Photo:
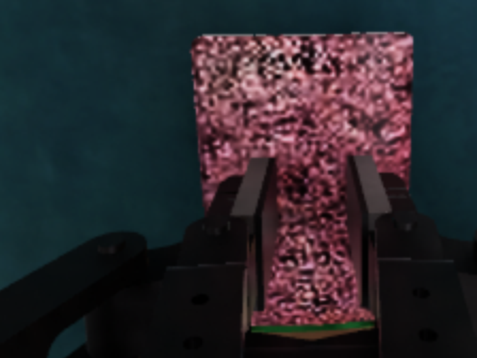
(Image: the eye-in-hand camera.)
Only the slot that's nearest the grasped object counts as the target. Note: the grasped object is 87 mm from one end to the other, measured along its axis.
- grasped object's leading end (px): [309, 322]
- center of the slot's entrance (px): [307, 325]
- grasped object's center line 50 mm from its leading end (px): [305, 168]
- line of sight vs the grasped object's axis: 49°
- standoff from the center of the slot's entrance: 0.7 mm
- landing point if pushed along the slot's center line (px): [309, 324]
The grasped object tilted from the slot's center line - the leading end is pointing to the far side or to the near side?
far side
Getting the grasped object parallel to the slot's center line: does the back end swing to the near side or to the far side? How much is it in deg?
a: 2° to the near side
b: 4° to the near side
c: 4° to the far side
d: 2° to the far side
c
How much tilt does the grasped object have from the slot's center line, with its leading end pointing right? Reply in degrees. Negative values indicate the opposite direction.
0
